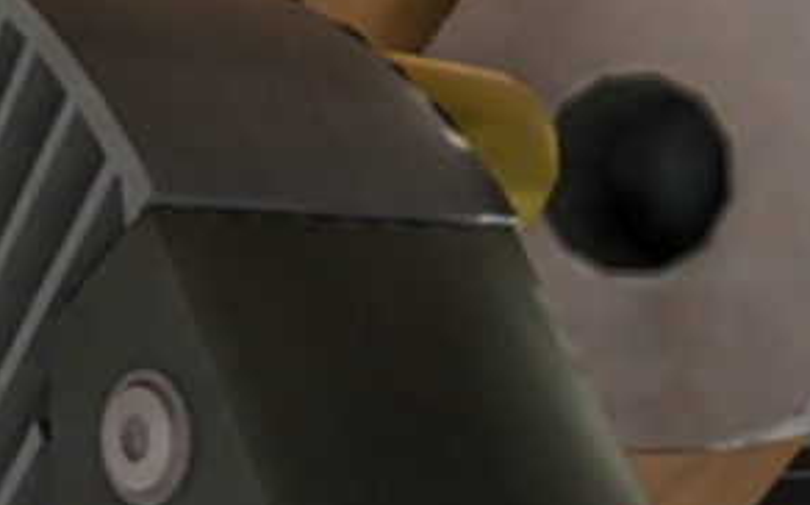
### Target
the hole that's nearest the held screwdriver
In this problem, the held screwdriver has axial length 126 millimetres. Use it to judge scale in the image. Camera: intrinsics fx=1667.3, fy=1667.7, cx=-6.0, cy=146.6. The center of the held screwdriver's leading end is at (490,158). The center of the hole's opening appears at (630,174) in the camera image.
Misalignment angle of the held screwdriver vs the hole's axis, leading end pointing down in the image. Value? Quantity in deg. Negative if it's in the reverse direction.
-1

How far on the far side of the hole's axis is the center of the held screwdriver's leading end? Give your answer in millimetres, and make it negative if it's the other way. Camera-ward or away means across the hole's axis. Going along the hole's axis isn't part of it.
4.4

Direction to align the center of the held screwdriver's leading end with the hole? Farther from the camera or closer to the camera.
closer

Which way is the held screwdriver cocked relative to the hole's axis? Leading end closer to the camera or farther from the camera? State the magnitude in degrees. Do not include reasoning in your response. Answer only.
closer, 7°
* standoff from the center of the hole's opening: 22.7 mm
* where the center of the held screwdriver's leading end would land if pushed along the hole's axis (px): (592,170)
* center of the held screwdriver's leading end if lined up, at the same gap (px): (530,162)
